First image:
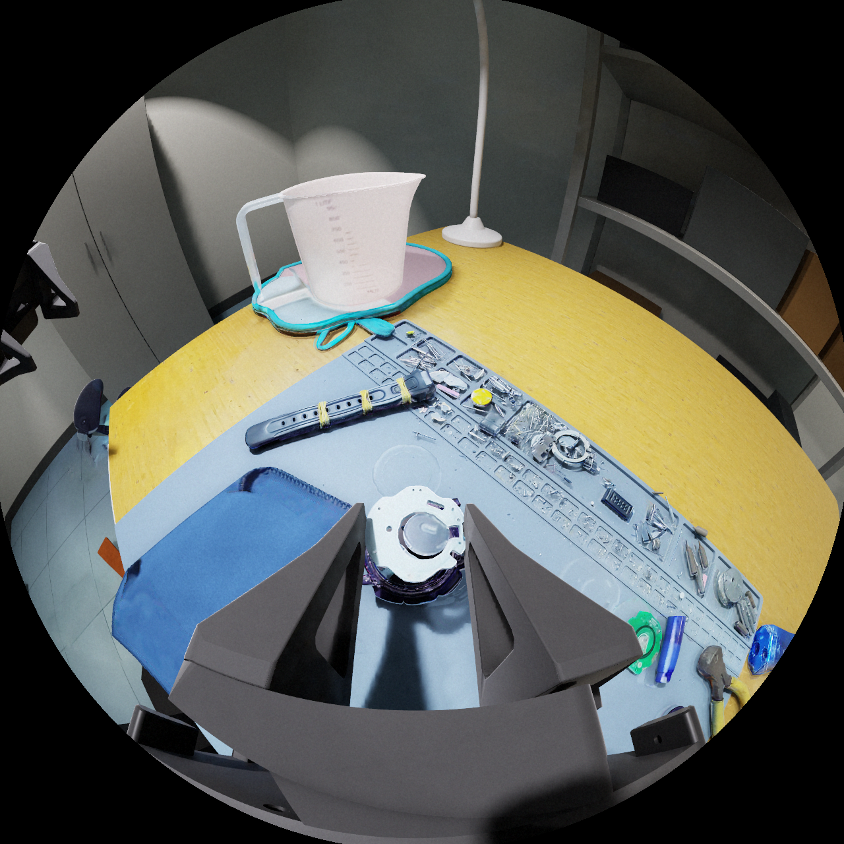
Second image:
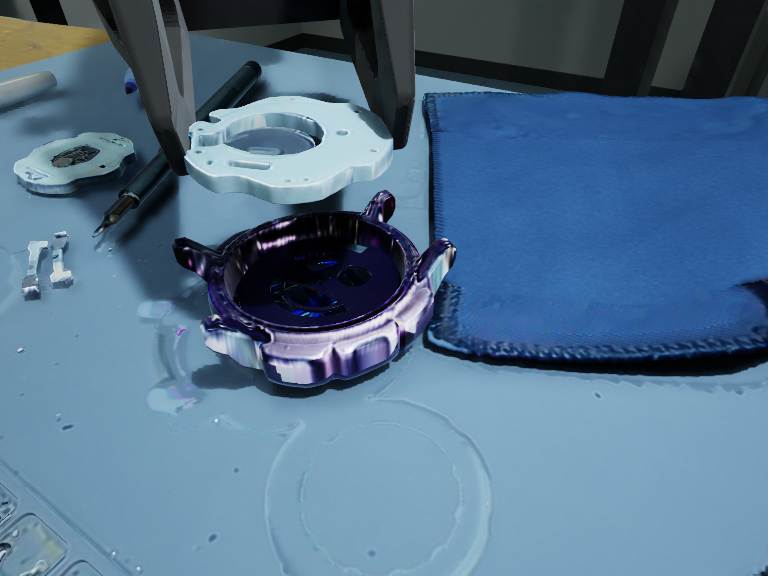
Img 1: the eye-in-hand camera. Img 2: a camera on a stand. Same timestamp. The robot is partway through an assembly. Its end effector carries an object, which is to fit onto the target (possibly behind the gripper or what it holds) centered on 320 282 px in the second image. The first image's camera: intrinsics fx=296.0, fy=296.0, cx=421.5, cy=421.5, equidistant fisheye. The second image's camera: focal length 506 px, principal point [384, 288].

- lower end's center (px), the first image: [415, 533]
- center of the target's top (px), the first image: [410, 547]
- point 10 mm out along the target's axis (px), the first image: [410, 542]
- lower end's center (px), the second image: [291, 150]
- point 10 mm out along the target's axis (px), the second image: [316, 247]
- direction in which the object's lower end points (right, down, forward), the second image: [-0.03, 0.75, 0.66]
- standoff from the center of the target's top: 32.6 mm
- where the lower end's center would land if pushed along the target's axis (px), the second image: [308, 280]
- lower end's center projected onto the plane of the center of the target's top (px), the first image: [416, 550]

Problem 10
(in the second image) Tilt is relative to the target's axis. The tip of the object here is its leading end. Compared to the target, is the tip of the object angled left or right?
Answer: Left.

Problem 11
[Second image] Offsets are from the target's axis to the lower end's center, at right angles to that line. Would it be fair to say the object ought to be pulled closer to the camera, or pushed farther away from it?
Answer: pulled

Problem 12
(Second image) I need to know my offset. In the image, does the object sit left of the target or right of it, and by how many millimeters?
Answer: Left of it, 2.8 mm

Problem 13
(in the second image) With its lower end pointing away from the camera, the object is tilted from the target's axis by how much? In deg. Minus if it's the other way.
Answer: 2

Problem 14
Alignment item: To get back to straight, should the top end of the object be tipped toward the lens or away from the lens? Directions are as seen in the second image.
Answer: The top end should be tipped 2° away from the lens.
